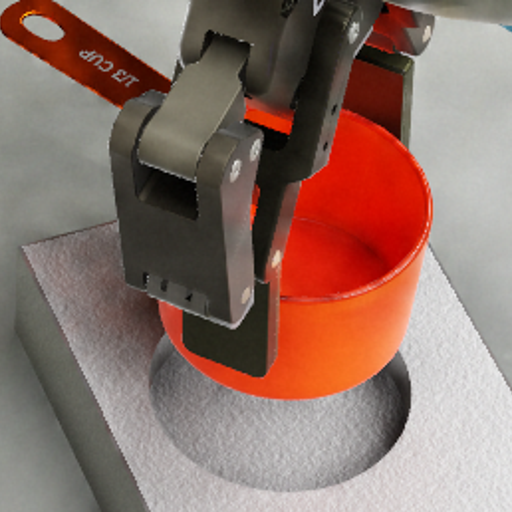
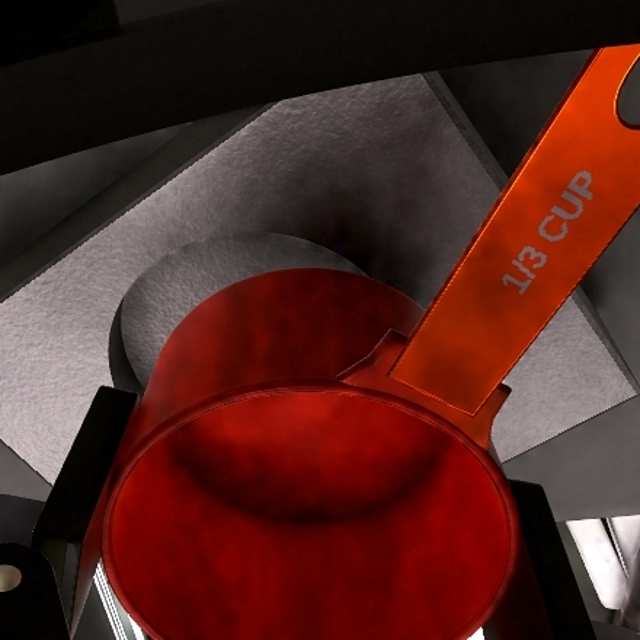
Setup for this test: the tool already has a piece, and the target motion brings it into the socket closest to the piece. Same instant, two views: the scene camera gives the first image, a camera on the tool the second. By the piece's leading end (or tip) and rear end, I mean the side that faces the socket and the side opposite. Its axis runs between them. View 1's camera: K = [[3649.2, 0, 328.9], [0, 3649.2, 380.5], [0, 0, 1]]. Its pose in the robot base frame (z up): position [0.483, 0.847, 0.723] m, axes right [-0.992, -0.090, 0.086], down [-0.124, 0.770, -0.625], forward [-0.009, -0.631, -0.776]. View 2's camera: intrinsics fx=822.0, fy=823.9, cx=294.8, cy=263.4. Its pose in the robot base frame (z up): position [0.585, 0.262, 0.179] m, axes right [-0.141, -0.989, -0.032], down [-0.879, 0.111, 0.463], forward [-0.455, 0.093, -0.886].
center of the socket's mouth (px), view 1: (280, 386)
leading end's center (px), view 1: (283, 308)
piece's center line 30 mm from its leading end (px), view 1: (292, 225)
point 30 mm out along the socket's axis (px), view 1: (289, 307)
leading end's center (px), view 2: (308, 400)
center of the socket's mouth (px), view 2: (257, 367)
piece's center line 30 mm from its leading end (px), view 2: (308, 511)
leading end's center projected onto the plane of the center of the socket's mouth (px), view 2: (309, 355)
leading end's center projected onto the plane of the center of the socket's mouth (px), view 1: (278, 349)
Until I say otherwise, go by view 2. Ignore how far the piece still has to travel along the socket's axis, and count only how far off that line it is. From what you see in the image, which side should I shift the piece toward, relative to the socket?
The left
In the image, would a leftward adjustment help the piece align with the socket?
Yes
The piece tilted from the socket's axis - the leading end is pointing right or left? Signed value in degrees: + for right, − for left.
-1
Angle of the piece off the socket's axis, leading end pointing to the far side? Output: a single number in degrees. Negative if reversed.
0
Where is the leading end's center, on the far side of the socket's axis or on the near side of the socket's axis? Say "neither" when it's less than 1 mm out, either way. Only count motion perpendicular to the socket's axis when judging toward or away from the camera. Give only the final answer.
near side
